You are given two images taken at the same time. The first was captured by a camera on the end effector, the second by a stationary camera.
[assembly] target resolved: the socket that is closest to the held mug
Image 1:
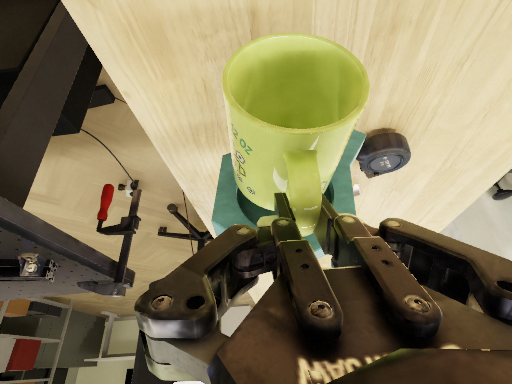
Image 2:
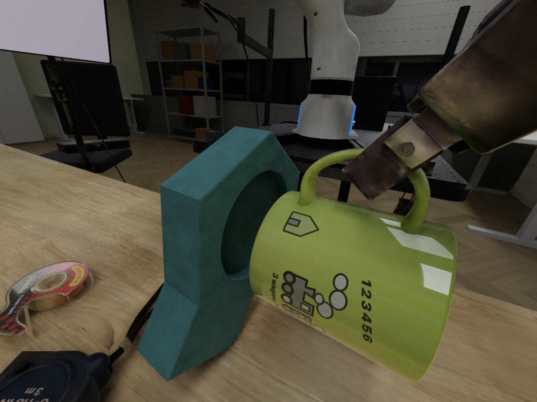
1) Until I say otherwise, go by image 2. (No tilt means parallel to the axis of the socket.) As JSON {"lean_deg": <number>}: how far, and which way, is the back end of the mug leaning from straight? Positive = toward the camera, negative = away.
{"lean_deg": 1.8}

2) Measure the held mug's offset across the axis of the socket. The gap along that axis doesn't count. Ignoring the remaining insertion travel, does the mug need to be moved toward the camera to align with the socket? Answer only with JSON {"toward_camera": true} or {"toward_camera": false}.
{"toward_camera": true}

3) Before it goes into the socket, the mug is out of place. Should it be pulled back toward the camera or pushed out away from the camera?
Pulled back

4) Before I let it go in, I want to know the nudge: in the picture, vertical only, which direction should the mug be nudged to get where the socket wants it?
Up
